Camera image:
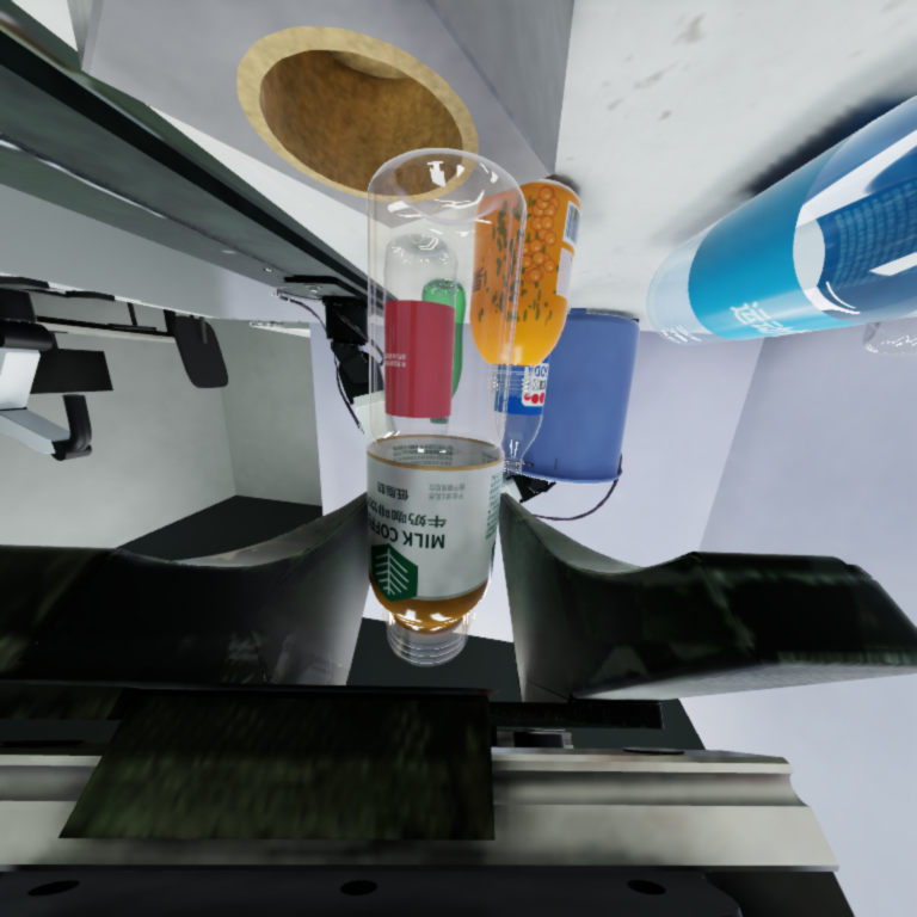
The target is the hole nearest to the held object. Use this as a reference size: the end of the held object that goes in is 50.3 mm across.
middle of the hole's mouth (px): (369, 144)
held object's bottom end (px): (448, 192)
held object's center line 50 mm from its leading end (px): (441, 356)
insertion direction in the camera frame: [0.06, -0.96, -0.27]
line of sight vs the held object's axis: 64°
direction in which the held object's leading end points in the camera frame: [0.06, -0.96, -0.25]
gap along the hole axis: 8 mm
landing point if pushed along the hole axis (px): (450, 162)
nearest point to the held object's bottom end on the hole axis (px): (370, 177)

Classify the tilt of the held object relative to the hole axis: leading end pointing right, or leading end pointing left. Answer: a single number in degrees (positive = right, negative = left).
1

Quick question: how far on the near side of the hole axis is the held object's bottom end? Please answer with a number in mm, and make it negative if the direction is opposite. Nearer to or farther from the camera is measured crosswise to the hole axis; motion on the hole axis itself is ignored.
-2

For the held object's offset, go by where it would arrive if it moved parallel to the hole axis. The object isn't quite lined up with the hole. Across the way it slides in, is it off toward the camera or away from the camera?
away

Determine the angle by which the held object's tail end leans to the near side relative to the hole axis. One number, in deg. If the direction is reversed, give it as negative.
1
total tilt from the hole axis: 1°
